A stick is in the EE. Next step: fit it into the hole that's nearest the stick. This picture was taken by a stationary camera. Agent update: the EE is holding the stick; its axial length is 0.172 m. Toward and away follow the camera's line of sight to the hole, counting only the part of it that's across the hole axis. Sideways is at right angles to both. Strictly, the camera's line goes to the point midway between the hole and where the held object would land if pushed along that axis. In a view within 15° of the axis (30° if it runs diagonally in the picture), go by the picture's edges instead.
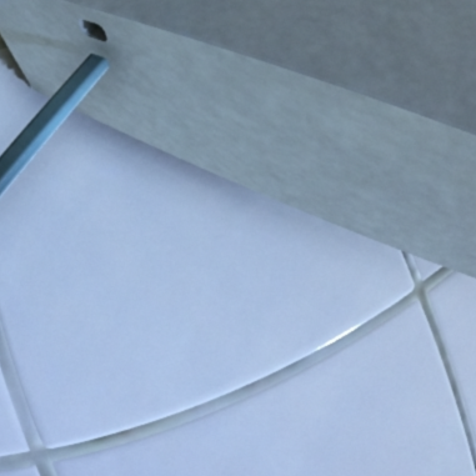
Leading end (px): (99, 60)
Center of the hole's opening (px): (92, 30)
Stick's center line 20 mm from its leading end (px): (30, 140)
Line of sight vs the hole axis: 62 degrees
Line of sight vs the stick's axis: 61 degrees
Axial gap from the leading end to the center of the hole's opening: 2.0 mm
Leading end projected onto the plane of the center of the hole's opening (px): (105, 53)
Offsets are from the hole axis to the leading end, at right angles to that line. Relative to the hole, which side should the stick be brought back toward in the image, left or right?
Left
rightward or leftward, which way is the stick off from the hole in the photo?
rightward
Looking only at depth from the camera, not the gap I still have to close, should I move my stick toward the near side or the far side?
Toward the near side.
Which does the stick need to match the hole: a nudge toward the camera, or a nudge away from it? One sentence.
It needs a nudge toward the camera.
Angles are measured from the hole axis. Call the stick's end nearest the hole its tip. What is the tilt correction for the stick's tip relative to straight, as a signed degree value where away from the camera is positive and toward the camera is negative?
-3°
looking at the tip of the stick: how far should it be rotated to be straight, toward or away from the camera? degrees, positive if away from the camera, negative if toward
-3°
